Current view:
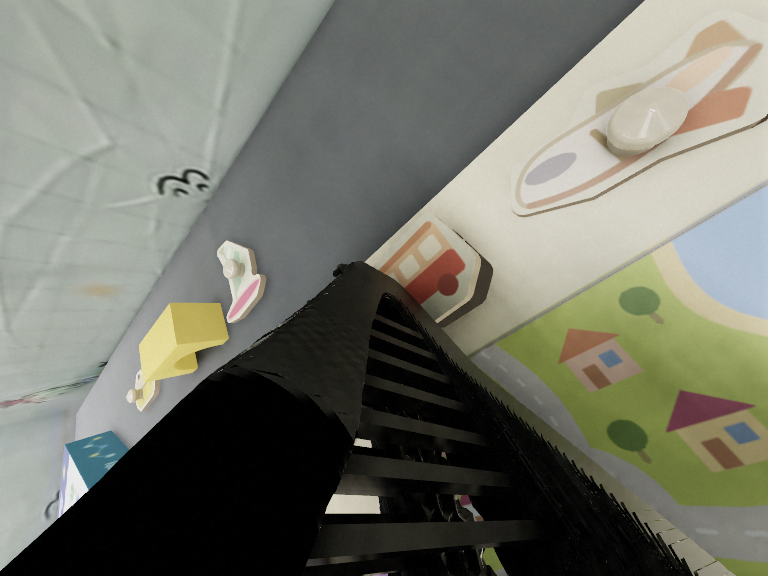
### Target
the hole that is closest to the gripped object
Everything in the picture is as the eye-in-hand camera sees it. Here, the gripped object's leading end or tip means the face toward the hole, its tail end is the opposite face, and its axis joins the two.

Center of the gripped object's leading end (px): [390, 306]
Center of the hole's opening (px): [405, 306]
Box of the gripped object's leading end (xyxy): [330, 220, 478, 373]
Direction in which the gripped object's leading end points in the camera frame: [0.64, 0.07, 0.76]
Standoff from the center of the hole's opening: 10.5 mm
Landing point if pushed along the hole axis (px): [404, 306]
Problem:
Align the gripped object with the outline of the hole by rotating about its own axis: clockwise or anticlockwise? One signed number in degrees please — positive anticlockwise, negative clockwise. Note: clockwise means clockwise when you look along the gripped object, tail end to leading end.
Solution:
-1
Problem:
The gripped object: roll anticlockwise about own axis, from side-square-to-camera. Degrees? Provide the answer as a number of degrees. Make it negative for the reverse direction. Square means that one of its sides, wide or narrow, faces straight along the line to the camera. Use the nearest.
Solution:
35
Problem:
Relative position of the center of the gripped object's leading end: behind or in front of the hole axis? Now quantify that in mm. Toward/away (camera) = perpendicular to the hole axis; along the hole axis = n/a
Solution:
0.5 mm behind
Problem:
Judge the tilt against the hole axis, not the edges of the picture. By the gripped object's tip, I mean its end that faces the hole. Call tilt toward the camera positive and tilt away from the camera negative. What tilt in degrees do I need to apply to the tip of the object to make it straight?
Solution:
-9°
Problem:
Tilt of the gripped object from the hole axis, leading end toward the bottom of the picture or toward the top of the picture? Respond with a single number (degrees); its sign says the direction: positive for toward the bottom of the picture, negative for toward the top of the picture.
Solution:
1
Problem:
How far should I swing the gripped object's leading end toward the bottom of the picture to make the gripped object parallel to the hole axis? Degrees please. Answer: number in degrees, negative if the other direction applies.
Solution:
-1
